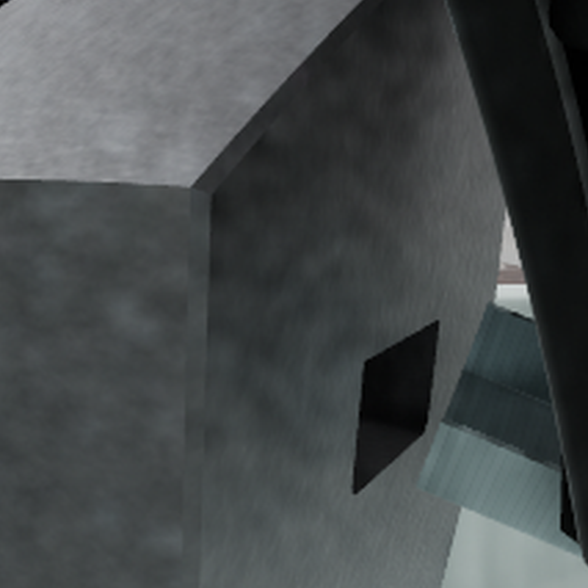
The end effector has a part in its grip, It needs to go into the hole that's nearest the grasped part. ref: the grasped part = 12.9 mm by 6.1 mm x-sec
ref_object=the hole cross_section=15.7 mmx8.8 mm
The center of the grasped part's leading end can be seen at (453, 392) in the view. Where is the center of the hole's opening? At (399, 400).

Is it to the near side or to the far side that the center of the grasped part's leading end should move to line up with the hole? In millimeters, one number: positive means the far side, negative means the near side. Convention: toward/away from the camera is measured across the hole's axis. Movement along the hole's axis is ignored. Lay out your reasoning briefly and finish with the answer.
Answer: Leading end at (453, 392), hole at (399, 400)
Gap along the axis ≈ 4.3 mm
Pushed straight in, it lands at (388, 378)
Its miss has a component of 15.2 px to the near side
Scale that way ≈ 4.43 px/mm
Offset = 15.2 / 4.43 = 3.4 mm
Answer: 3.4

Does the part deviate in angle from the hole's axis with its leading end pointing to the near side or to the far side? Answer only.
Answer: near side

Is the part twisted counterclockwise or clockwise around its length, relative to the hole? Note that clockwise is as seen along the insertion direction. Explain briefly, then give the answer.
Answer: Across its leading end, its midline runs from (440, 426) to (466, 356)
Matched to the hole, that would run from (436, 434) to (470, 348)
So it's rolled about 22° counterclockwise
Answer: counterclockwise

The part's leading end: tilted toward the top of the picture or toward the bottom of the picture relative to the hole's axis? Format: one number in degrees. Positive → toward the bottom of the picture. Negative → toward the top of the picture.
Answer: -10
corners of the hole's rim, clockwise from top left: (363, 361), (440, 318), (426, 430), (350, 500)
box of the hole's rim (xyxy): [350, 318, 440, 500]
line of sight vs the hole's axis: 74°
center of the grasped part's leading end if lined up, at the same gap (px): (461, 414)
